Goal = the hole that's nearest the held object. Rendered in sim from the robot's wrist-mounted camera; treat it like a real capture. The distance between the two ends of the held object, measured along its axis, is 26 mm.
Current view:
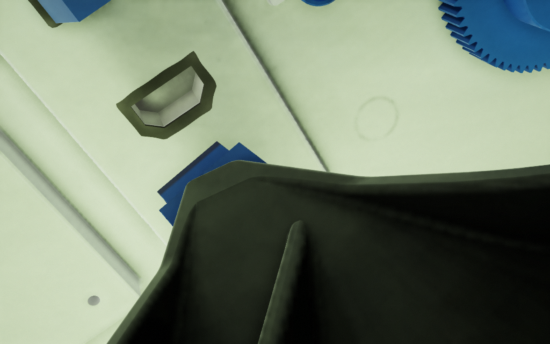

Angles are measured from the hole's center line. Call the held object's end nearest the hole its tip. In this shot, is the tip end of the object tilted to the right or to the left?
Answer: It's tilted to the left.

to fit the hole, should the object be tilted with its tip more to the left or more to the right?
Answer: right

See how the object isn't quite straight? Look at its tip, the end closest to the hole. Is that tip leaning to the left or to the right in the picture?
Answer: Left

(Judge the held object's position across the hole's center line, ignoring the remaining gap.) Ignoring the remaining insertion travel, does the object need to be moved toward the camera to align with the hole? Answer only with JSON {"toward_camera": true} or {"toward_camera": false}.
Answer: {"toward_camera": true}

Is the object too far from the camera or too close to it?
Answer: Too far from the camera, by 6 mm.
